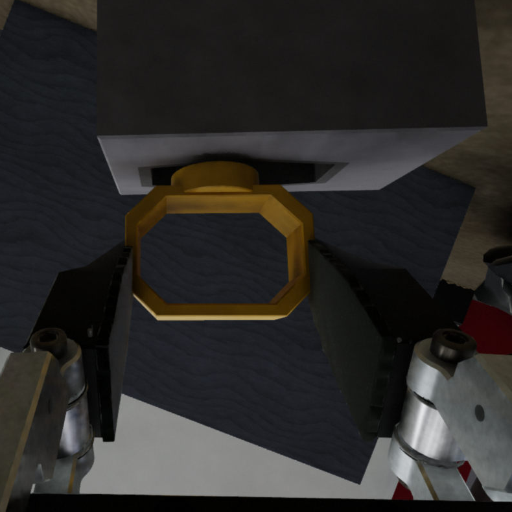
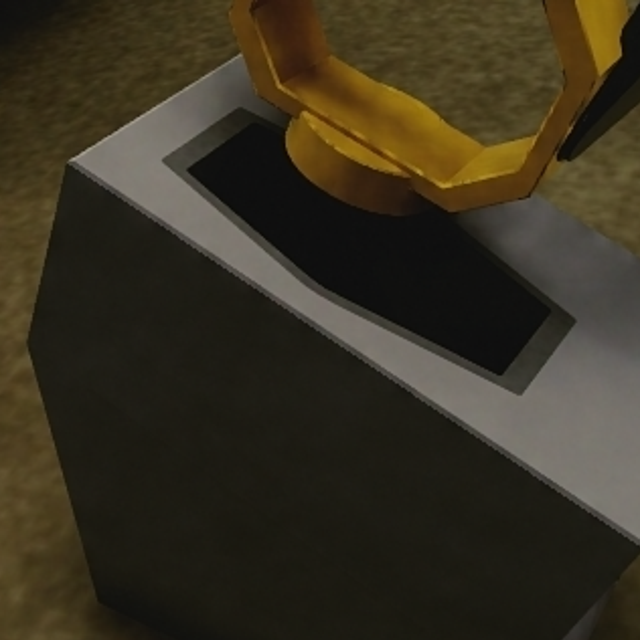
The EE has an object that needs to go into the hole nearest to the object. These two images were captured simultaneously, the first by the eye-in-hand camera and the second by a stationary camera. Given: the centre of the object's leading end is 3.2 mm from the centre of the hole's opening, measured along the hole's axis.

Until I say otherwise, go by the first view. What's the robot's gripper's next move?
Tilt the object's back end 4° farther from the camera, pivoting on its leading end. Move the object 6.6 mm right and 11.0 mm farther from the camera. Then guide it straight in.
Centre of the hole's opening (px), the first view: (237, 175)
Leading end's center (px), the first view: (214, 177)
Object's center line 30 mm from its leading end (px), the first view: (217, 284)
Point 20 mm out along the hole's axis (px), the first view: (239, 241)
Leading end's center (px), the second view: (363, 164)
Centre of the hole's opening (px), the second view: (369, 240)
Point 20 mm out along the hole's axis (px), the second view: (424, 124)
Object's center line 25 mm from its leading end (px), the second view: (434, 8)
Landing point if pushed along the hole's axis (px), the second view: (355, 181)
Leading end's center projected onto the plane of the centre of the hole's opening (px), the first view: (214, 165)
